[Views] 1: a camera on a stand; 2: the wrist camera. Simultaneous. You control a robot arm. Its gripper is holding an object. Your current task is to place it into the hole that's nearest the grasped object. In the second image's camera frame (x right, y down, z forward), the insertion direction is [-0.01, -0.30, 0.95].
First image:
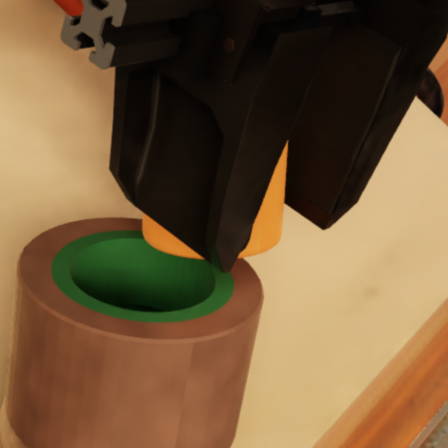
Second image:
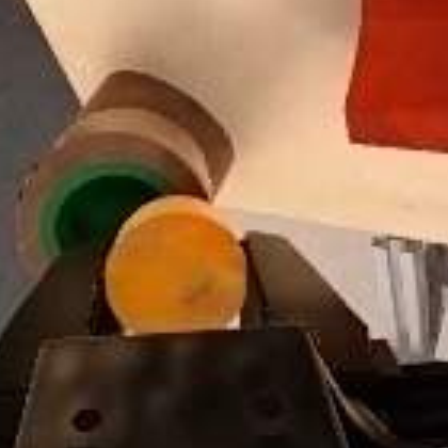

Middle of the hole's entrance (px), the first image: [142, 273]
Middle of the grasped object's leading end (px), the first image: [210, 237]
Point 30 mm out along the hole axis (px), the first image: [164, 123]
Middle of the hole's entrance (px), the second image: [115, 230]
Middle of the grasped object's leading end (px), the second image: [176, 251]
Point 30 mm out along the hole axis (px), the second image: [98, 287]
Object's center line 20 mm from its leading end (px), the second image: [176, 274]
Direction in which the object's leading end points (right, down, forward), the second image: [-0.03, -0.12, 0.99]
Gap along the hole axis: 5.3 mm
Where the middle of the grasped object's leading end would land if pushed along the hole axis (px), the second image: [176, 243]
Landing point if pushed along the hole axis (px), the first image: [206, 261]
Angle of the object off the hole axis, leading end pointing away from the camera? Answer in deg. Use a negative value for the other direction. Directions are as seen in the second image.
10
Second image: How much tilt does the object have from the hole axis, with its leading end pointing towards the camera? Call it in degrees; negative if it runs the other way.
-10
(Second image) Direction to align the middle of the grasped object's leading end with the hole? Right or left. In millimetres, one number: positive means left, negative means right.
14.6
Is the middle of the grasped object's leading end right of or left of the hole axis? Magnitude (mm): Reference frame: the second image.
Right, 14.6 mm
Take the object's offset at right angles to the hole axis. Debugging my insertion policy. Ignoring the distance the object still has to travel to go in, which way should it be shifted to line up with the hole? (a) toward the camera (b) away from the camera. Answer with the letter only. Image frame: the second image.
a
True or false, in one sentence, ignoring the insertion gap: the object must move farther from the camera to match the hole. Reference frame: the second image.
False, it must not move farther from the camera.
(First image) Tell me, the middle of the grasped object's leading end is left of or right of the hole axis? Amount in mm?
Right, 11.7 mm
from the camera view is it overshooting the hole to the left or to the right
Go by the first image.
to the right
